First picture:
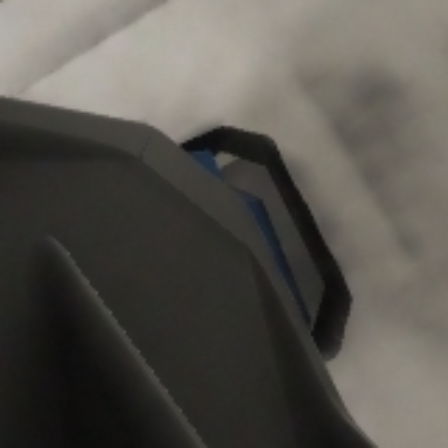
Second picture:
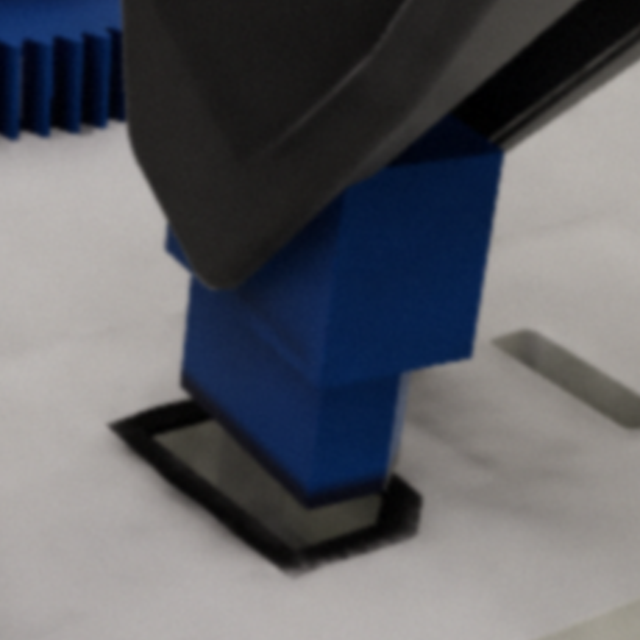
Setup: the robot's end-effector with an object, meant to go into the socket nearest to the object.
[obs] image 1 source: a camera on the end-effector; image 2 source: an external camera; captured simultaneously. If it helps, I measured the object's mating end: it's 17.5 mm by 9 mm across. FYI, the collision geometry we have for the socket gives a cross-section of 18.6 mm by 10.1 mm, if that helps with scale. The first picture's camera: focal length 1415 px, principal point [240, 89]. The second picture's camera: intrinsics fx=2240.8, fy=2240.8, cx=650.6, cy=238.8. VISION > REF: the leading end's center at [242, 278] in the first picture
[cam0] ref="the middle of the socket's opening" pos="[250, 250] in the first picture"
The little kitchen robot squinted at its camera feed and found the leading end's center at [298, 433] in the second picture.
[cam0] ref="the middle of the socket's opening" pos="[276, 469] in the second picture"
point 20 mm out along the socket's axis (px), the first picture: [151, 274]
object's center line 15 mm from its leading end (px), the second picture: [323, 236]
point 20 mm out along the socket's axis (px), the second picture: [298, 208]
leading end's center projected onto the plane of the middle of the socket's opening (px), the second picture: [293, 484]
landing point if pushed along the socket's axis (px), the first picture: [259, 273]
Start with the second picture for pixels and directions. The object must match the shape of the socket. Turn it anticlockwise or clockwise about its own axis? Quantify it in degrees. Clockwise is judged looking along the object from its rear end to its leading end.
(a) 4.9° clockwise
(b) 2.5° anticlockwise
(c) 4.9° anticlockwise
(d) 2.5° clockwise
c
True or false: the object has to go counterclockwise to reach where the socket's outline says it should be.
True.
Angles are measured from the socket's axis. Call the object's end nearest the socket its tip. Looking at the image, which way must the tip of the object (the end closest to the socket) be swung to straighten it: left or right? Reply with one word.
right
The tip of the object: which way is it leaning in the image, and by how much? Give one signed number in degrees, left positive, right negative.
1.8°
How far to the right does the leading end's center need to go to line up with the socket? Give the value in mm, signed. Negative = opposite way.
-1.3
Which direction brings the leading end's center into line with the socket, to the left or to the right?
left
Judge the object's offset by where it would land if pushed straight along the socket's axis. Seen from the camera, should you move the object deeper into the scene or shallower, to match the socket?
Deeper
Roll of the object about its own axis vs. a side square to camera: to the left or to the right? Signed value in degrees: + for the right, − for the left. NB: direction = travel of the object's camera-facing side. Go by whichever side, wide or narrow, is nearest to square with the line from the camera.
34.0
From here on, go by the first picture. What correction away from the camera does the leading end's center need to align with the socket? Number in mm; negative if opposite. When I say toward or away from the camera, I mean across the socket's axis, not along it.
0.4
